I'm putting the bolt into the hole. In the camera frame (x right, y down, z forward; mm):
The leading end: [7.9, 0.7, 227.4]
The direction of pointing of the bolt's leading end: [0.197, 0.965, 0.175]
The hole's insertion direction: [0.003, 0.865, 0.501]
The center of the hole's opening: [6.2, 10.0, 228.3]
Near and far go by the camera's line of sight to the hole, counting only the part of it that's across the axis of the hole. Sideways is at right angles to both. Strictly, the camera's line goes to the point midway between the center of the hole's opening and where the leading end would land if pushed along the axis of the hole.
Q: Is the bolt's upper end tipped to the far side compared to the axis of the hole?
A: Yes
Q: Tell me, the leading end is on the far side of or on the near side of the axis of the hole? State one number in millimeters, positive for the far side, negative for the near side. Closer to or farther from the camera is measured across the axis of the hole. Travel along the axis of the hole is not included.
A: 3.9
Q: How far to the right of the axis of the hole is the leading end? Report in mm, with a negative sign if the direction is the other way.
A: 1.6
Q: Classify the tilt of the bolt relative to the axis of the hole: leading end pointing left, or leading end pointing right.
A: Right
